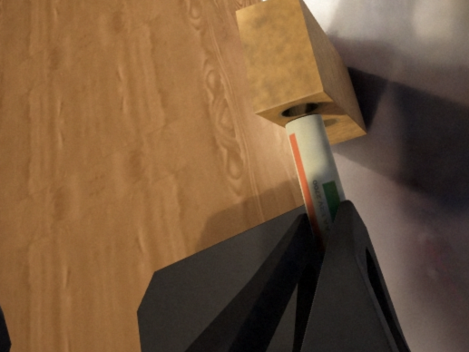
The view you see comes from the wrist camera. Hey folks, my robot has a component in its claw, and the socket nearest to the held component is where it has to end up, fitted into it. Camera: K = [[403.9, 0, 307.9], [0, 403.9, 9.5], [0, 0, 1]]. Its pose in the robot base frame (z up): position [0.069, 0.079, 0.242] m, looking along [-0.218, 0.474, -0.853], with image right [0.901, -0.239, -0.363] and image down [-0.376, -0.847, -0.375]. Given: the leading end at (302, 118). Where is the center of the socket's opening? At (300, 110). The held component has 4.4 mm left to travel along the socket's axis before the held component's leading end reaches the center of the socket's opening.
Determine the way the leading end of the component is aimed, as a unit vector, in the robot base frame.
[-0.01, 1.00, 0.06]

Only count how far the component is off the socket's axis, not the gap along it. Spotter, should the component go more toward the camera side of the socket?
No

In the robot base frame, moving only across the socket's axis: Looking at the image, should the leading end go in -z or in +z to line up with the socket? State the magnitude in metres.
-z, 0.0034 m

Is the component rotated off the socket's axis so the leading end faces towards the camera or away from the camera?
Towards

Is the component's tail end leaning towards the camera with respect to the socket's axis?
No

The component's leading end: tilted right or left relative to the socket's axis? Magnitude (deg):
Left, 2 deg
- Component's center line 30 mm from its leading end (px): (326, 203)
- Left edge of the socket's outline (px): (281, 114)
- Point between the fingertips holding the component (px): (331, 220)
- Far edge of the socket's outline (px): (301, 114)
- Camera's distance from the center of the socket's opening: 16.3 cm
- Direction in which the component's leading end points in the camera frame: [-0.27, -0.86, 0.43]
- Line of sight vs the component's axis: 79 deg
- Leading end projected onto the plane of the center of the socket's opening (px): (300, 107)
